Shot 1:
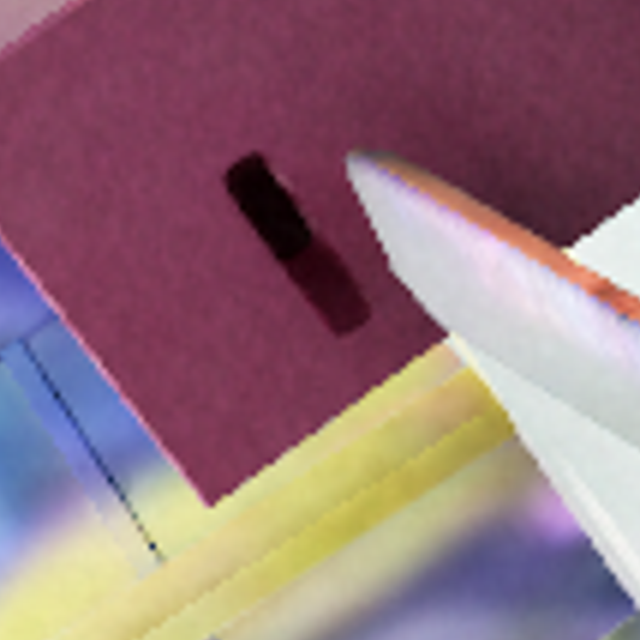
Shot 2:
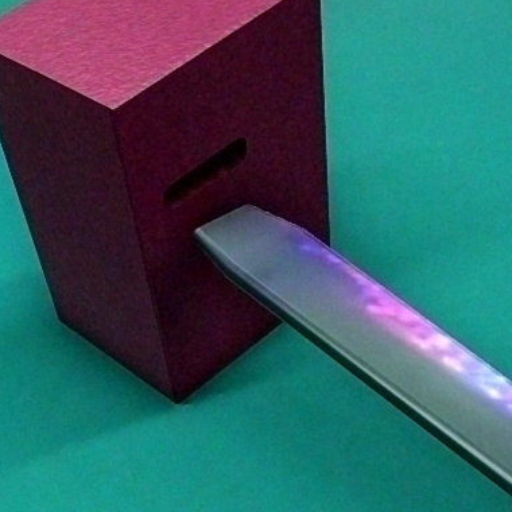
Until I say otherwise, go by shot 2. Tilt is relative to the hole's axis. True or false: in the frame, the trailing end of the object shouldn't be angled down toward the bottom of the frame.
True
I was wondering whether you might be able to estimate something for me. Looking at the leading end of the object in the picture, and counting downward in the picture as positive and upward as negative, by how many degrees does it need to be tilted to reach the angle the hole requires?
+7°
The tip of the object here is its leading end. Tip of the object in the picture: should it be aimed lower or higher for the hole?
lower
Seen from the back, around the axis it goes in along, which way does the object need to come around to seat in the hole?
Counterclockwise
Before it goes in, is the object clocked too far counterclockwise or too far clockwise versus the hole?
clockwise
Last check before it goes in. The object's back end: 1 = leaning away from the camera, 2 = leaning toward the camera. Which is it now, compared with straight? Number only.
1
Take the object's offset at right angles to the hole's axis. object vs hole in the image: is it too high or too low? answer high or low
low
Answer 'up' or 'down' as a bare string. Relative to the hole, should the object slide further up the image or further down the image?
up
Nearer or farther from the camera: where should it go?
nearer
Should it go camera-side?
Yes.
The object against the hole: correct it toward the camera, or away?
toward the camera
